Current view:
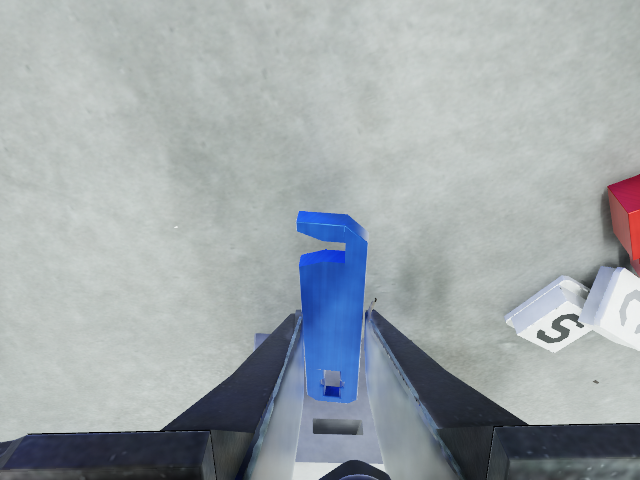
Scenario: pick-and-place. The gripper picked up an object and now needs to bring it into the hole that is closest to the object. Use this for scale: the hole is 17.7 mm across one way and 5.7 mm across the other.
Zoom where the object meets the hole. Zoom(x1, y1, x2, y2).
zoom(210, 250, 440, 480)
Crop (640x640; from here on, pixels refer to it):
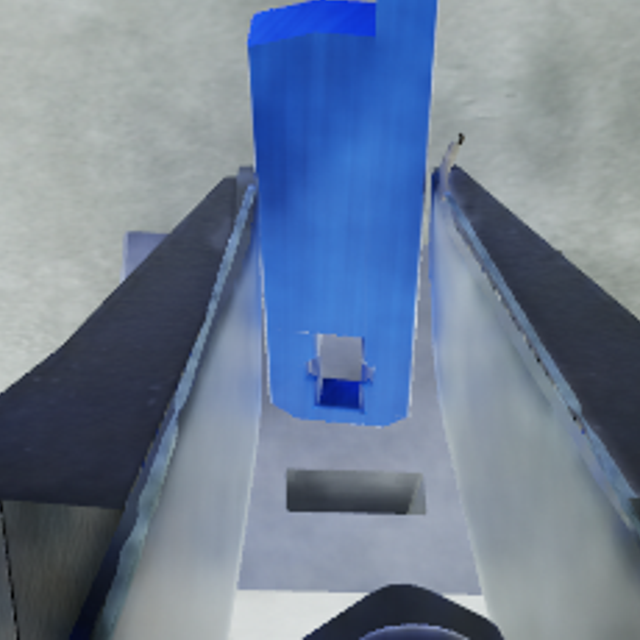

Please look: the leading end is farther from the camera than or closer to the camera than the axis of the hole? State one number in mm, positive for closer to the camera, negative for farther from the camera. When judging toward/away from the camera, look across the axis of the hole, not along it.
1

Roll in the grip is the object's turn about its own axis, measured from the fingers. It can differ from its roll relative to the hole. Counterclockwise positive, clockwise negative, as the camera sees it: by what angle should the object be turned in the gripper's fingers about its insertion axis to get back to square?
8°

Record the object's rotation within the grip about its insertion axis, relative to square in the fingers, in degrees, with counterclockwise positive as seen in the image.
-8°

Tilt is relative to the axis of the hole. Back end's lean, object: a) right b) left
b

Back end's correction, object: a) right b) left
a

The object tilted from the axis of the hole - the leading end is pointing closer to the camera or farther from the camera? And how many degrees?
farther, 3°

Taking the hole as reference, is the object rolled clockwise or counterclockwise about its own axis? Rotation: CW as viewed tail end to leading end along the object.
clockwise

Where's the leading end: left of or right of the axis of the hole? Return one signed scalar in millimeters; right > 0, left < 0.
-4
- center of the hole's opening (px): [355, 491]
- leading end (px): [340, 408]
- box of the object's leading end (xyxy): [283, 387, 397, 430]
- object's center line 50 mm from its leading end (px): [341, 132]
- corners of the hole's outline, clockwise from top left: [285, 468], [423, 472], [427, 515], [286, 511]
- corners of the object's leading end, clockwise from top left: [287, 387], [397, 398], [395, 430], [283, 418]
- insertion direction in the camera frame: [-0.11, 0.74, 0.67]
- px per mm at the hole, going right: 8.0
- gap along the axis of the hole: 19 mm
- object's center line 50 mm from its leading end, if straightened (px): [407, 122]
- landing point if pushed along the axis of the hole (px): [321, 490]
